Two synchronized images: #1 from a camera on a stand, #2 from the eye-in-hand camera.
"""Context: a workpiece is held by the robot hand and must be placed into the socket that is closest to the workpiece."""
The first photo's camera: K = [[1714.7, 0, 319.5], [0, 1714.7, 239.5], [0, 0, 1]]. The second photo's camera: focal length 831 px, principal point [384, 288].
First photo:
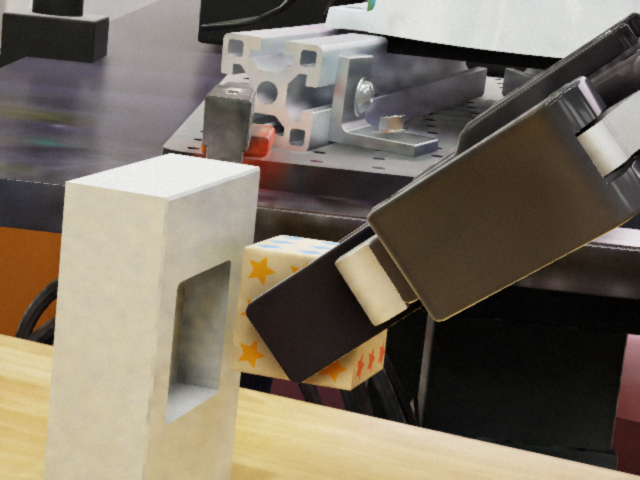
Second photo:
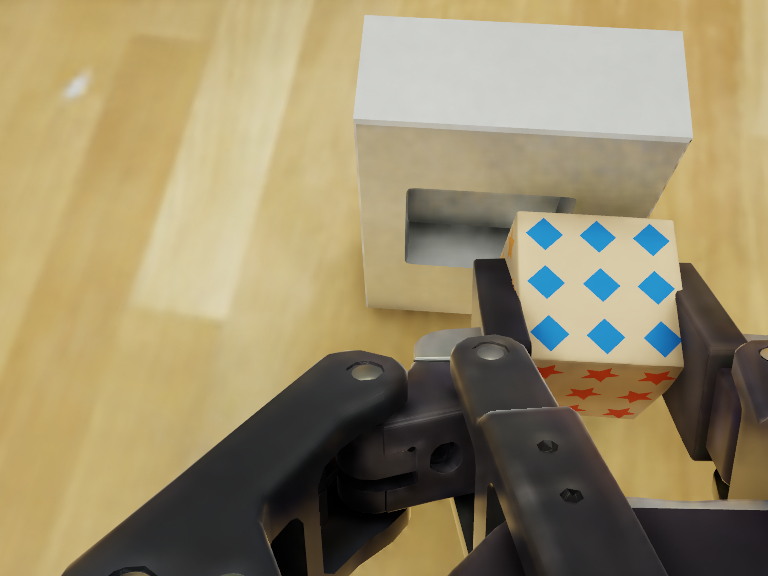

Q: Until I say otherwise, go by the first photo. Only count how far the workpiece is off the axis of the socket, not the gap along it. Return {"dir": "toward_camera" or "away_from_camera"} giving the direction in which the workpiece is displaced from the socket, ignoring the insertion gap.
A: {"dir": "away_from_camera"}
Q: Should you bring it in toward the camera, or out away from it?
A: In toward the camera
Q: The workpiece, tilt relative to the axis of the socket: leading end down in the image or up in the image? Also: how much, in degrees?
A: down, 1 deg
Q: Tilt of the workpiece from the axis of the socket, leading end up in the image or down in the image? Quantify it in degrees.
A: down, 1 deg
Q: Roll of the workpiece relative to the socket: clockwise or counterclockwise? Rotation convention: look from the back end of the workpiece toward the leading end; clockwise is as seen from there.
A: clockwise
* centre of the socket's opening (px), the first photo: [199, 340]
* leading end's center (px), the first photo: [254, 300]
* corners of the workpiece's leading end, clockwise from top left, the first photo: [239, 245], [279, 233], [267, 350], [226, 371]
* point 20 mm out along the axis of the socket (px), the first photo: [279, 354]
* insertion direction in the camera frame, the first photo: [-0.95, -0.15, 0.28]
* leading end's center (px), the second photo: [576, 249]
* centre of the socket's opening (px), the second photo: [483, 233]
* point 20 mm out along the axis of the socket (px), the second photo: [481, 319]
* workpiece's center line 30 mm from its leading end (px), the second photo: [581, 389]
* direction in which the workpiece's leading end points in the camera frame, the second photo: [0.07, -0.90, 0.44]
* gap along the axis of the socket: 6 mm
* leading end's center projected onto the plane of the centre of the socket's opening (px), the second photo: [575, 222]
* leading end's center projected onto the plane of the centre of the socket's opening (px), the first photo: [229, 296]
